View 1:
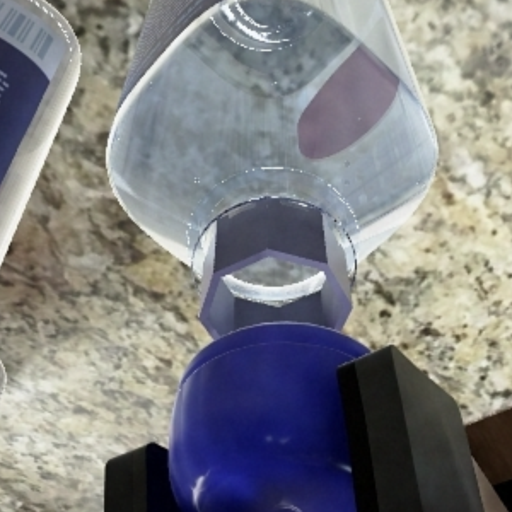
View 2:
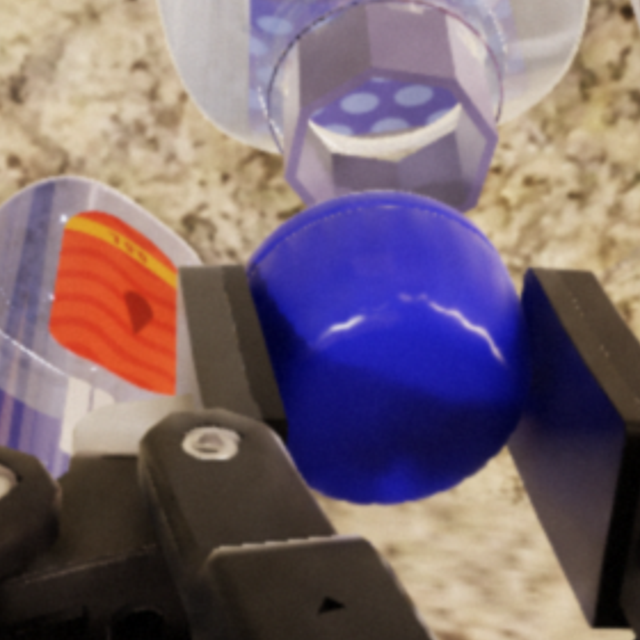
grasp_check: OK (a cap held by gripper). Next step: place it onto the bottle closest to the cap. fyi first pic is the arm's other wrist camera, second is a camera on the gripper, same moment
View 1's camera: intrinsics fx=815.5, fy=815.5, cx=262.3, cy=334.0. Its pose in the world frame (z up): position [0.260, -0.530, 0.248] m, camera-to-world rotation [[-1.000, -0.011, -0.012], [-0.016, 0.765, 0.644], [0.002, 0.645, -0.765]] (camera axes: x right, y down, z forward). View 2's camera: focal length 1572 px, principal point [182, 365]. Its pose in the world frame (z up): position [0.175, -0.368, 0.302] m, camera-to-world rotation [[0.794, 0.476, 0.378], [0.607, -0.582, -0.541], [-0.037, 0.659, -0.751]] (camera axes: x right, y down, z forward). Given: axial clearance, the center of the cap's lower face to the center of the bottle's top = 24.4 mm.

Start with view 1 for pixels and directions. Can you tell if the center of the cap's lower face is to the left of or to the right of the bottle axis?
Right
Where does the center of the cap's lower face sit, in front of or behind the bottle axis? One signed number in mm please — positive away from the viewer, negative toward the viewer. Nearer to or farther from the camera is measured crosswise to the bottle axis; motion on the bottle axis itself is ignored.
-4.8
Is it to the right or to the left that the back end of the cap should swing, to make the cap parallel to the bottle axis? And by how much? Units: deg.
2° right
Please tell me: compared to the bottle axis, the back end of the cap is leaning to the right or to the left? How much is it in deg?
2° left
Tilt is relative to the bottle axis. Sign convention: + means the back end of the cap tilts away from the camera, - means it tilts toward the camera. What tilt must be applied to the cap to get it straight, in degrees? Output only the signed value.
-6
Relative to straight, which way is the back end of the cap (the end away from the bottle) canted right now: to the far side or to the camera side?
Far side
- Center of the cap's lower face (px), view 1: [286, 392]
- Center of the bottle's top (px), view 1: [274, 313]
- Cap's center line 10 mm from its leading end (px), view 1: [285, 448]
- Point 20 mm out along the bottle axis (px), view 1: [276, 394]
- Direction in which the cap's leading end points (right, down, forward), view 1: [0.03, -0.72, 0.69]
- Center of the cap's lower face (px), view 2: [366, 302]
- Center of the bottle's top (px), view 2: [390, 159]
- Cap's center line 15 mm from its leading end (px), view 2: [386, 383]
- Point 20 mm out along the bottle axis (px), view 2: [400, 257]
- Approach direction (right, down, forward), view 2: [0.04, -0.66, 0.75]
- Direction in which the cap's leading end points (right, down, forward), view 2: [-0.05, -0.61, 0.79]
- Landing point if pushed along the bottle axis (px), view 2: [356, 179]
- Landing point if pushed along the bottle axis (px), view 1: [282, 290]
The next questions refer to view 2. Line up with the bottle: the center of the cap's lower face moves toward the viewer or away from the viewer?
Toward
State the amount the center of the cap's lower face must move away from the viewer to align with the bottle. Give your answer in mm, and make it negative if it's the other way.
-2.4
